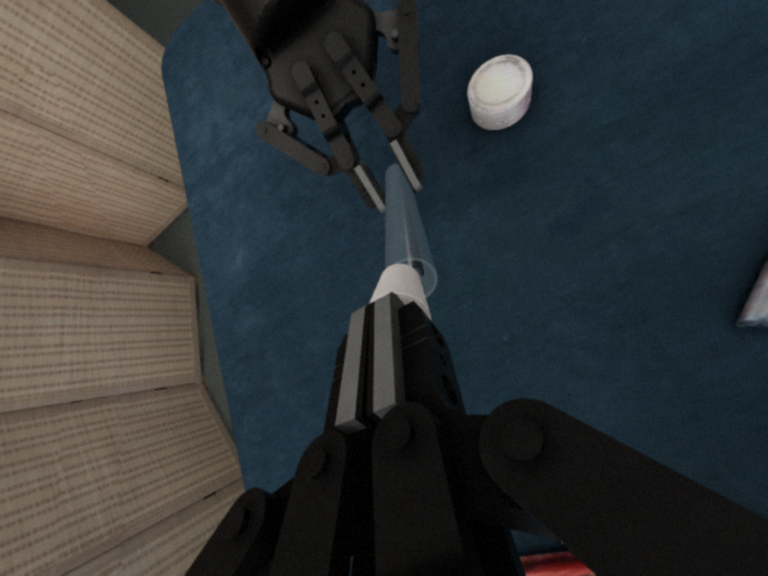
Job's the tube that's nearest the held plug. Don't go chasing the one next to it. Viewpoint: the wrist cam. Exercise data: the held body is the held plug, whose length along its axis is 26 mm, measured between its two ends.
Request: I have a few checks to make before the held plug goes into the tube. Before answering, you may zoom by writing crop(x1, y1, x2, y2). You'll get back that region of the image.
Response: crop(320, 200, 450, 330)
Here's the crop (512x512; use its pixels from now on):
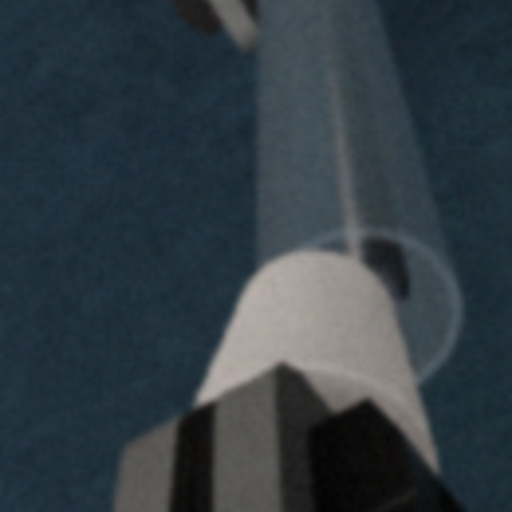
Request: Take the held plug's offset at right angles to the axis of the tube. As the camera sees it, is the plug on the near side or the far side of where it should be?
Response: the near side
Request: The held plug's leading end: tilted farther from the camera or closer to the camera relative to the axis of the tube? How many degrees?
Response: 1° farther
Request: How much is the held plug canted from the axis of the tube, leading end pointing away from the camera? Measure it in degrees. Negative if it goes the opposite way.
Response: 1
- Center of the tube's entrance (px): (360, 321)
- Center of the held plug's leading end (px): (316, 316)
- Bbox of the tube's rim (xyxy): [269, 239, 450, 396]
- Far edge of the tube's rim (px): (367, 396)
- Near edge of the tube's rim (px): (351, 239)
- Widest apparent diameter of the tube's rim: 182 px
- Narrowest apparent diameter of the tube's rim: 155 px
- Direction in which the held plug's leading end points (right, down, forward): [0.08, -0.52, 0.85]
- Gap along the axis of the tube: 4 mm
